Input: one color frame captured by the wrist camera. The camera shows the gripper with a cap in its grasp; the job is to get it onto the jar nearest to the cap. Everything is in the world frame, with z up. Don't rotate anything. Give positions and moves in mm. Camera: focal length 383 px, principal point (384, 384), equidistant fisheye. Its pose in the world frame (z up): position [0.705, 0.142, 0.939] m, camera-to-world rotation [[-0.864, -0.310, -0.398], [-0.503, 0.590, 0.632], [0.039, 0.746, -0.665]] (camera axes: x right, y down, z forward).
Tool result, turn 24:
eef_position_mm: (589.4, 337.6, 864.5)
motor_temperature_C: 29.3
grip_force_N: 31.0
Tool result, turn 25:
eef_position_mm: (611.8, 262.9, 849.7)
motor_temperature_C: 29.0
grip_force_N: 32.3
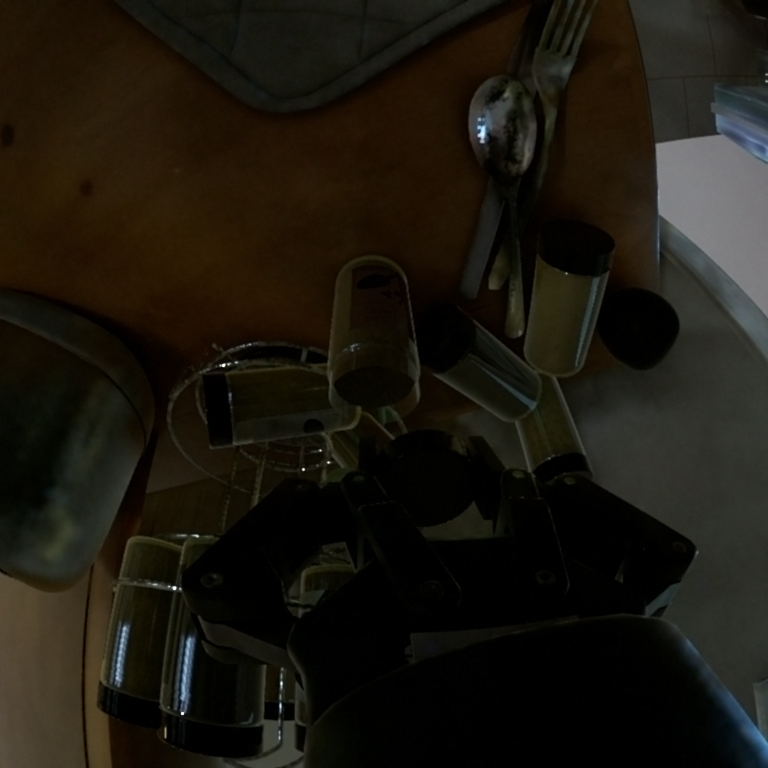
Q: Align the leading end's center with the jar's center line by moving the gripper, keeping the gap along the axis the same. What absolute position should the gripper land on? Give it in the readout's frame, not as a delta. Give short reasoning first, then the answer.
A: Now at (611.8, 262.9, 849.7)
Move by (25.9, -4.6, 0.0)
x: 611.8 + 25.9 = 637.7
y: 262.9 - 4.6 = 258.3
z: 849.7 + 0.0 = 849.7
Final answer: (637.7, 258.3, 849.7)
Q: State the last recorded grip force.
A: 32.3 N
